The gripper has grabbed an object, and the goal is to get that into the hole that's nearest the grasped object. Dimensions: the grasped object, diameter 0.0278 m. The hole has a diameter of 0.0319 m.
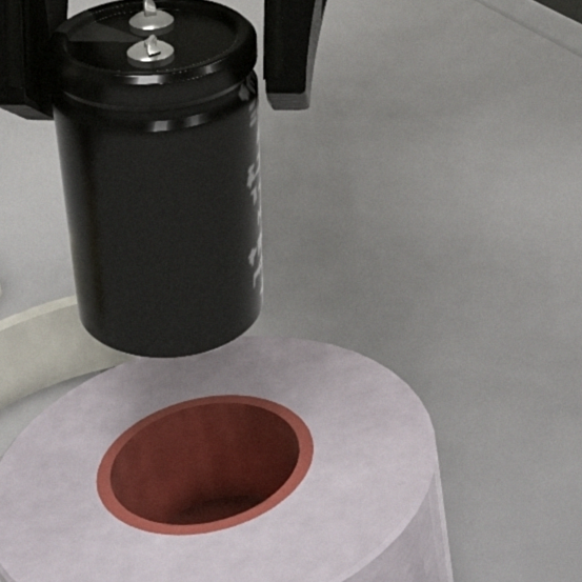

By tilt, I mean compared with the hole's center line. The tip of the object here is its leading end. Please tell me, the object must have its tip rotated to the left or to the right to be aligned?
To the right.
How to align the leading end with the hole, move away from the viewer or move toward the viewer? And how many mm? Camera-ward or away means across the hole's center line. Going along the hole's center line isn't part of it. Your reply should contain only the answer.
Away, 3.7 mm
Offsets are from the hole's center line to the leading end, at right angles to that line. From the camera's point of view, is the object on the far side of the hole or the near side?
The near side
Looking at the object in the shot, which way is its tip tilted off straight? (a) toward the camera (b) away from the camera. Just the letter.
b
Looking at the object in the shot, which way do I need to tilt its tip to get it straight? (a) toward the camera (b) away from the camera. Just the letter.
a
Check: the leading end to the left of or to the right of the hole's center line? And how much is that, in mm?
Right, 0.5 mm
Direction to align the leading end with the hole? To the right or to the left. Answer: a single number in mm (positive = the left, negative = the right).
0.5
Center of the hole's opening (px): (204, 460)
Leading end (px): (171, 307)
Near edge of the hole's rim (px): (218, 520)
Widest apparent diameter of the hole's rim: 193 px
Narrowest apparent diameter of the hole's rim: 116 px
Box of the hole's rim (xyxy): [109, 402, 298, 525]
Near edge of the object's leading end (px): (183, 363)
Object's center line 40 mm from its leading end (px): (152, 62)
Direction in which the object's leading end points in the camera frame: [0.05, 0.82, 0.57]
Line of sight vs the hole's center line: 53 degrees
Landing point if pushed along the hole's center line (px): (210, 472)
